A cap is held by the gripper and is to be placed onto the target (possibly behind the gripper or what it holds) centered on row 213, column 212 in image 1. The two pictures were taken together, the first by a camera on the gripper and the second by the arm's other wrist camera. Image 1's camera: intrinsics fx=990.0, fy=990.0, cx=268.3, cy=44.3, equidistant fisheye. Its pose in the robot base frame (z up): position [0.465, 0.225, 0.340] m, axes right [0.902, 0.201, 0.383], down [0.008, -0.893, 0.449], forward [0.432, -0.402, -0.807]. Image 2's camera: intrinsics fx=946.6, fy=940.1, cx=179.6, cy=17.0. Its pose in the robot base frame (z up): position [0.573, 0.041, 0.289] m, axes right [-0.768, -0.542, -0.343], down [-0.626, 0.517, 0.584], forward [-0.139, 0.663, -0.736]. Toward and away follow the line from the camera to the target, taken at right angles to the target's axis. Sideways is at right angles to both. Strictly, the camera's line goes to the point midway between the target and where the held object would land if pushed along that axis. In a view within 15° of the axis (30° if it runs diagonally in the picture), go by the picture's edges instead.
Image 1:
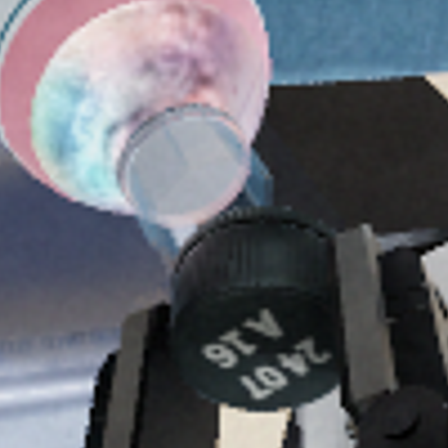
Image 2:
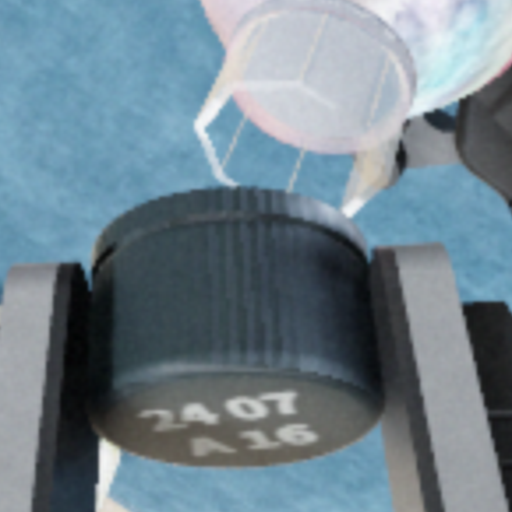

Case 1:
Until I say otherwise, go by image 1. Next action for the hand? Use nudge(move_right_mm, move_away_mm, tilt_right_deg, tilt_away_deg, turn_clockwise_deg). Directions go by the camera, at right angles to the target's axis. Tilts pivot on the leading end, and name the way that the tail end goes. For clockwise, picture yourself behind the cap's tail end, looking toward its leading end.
nudge(-2.0, -1.3, 20, 10, 0)
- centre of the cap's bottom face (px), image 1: (264, 277)
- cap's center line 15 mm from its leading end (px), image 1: (264, 338)
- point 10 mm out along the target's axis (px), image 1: (231, 245)
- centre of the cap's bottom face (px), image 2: (228, 257)
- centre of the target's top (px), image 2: (288, 153)
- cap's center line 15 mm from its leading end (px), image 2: (234, 390)
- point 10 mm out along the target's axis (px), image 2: (267, 209)
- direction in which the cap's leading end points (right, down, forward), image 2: [0.00, -0.74, 0.67]
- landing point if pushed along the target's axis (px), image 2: (274, 142)
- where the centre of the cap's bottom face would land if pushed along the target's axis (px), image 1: (224, 211)
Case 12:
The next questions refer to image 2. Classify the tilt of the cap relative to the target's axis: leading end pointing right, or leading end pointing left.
left
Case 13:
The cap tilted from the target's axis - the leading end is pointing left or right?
left
